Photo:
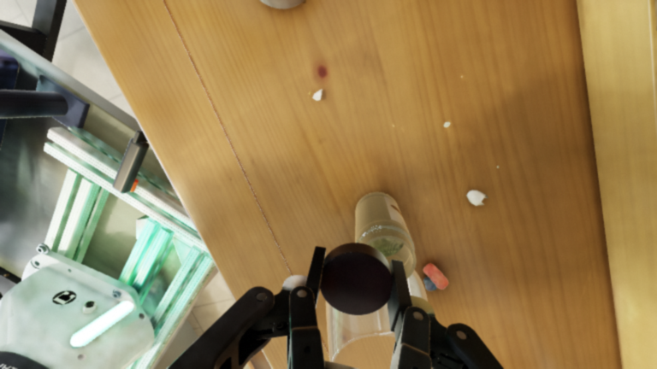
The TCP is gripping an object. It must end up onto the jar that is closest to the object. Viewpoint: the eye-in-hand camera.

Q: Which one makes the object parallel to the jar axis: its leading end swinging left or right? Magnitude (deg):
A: 0°

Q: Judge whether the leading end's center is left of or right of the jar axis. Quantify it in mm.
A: Left, 20 mm
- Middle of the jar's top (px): [386, 261]
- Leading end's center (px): [355, 273]
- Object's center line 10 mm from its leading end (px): [355, 283]
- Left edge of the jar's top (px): [357, 262]
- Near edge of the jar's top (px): [384, 235]
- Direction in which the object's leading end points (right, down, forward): [0.10, -0.27, 0.96]
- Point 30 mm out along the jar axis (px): [392, 293]
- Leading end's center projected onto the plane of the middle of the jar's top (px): [355, 264]
